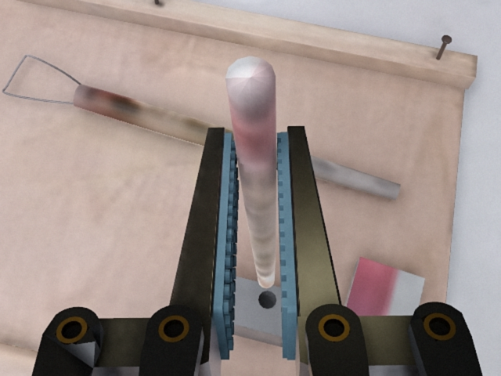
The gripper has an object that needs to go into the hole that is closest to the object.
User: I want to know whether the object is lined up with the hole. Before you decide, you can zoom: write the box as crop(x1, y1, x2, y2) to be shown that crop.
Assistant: crop(200, 230, 300, 330)
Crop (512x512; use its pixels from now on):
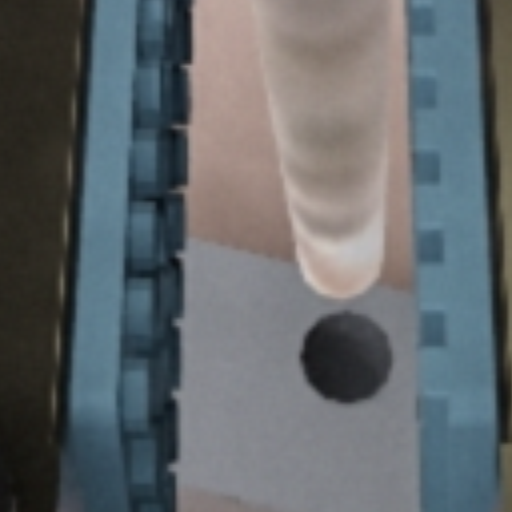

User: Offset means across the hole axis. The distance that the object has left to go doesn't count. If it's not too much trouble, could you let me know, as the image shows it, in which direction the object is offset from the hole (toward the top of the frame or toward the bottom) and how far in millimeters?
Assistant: Toward the top of the frame, 2.1 mm

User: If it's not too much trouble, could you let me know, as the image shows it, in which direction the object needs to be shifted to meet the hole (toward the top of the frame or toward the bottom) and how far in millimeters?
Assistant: Toward the bottom of the frame, 2.1 mm

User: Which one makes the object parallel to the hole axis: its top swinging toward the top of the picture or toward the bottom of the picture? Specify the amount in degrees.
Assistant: 1° up

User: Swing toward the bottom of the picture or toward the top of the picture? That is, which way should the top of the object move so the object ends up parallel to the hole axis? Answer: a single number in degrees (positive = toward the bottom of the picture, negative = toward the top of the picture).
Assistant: -1

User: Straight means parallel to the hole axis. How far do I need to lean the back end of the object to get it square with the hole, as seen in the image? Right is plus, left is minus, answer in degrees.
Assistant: 4°

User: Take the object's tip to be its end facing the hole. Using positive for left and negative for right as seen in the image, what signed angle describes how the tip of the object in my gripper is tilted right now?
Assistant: -4°

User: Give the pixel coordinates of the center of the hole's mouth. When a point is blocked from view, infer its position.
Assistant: (346, 357)

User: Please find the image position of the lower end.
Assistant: (340, 256)

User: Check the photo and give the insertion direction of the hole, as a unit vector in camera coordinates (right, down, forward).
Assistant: [-0.03, 0.41, 0.91]

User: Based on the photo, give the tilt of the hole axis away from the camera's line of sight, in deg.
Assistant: 14

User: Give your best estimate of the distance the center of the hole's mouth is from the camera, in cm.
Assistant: 34.0 cm

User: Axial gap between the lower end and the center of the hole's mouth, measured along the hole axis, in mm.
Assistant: Hard to tell from nearly end-on: about 17 to 52 mm. A look from the side would settle it.

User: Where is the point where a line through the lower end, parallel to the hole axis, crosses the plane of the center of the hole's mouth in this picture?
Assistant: (324, 337)
